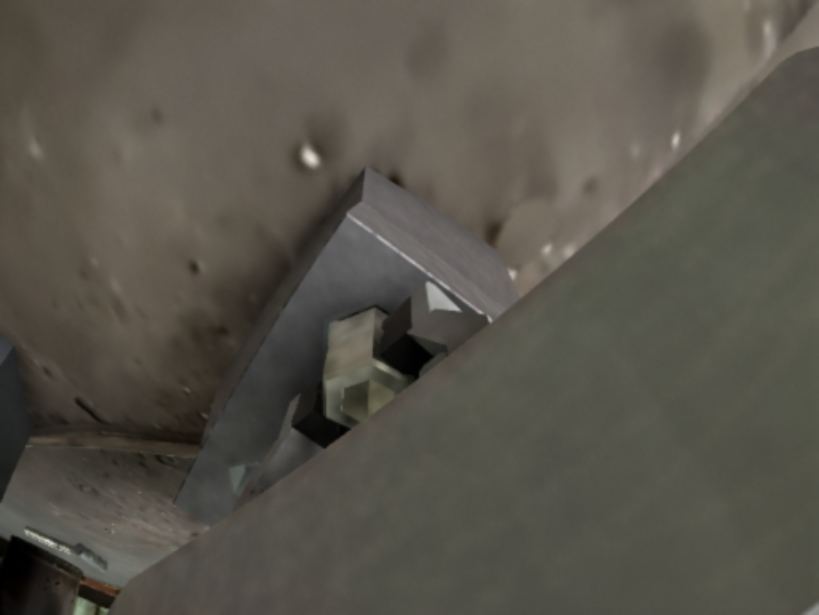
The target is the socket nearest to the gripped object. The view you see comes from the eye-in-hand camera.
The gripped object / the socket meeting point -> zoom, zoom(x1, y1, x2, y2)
zoom(220, 240, 440, 460)
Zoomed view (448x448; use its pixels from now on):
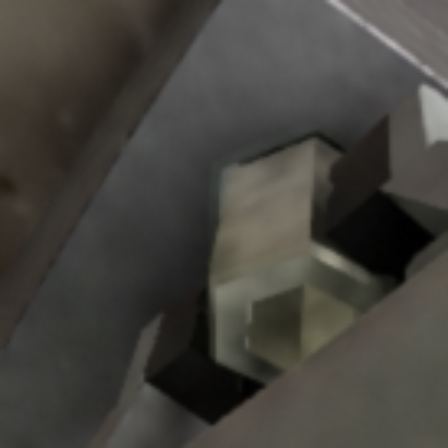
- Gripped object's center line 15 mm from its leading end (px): (304, 291)
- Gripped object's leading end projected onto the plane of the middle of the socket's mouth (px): (311, 207)

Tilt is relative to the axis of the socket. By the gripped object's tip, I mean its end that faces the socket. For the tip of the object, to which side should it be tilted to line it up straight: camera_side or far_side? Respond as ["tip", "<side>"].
["tip", "far_side"]
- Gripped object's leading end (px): (308, 216)
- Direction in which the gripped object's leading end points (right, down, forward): [-0.05, -0.49, 0.87]
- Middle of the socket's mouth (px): (307, 228)
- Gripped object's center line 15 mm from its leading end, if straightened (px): (291, 276)

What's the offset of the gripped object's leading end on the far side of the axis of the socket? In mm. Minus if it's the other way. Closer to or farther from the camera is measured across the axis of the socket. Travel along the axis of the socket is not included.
-3

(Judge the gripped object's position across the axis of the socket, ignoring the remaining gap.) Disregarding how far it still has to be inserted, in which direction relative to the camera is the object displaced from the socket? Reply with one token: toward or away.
toward
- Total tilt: 9°
